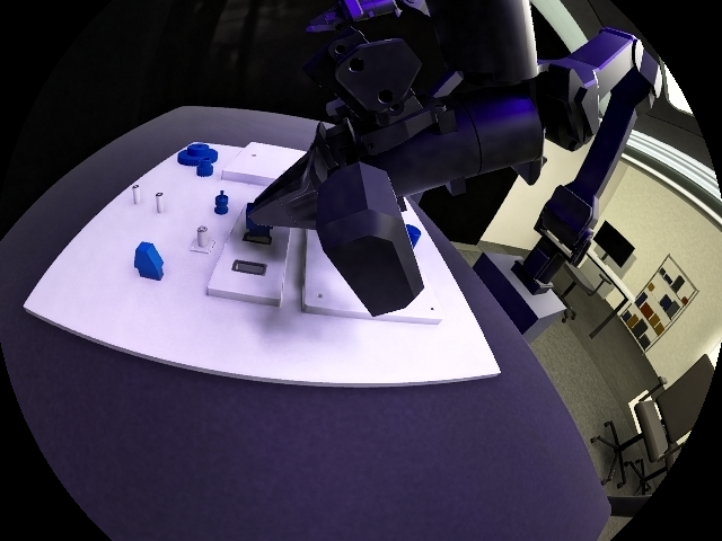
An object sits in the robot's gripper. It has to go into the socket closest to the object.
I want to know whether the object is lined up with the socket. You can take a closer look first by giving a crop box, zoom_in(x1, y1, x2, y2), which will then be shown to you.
zoom_in(210, 180, 330, 300)
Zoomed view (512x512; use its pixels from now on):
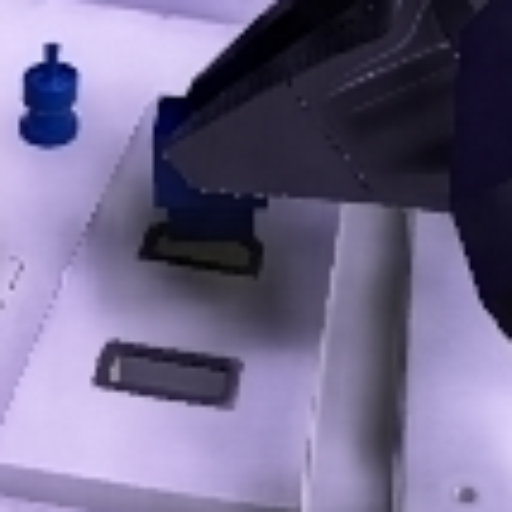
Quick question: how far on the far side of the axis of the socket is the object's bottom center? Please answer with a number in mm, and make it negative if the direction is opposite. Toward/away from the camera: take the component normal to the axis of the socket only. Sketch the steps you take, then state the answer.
Bottom at (212, 228), socket at (203, 245)
Gap along the axis ≈ 2.5 mm
Pushed straight in, it lands at (211, 239)
Its miss has a component of 6.5 px further from the camera
Scale that way ≈ 3.04 px/mm
Offset = 6.5 / 3.04 = 2.1 mm
Answer: +2.1
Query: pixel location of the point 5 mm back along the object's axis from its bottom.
(212, 208)
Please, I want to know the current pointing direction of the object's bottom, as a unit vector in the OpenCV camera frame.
[-0.28, 0.63, 0.73]
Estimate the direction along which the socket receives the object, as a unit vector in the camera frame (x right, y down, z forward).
[-0.32, 0.73, 0.60]
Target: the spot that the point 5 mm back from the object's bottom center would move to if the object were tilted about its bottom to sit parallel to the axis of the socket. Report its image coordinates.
(215, 206)
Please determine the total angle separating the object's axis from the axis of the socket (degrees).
10
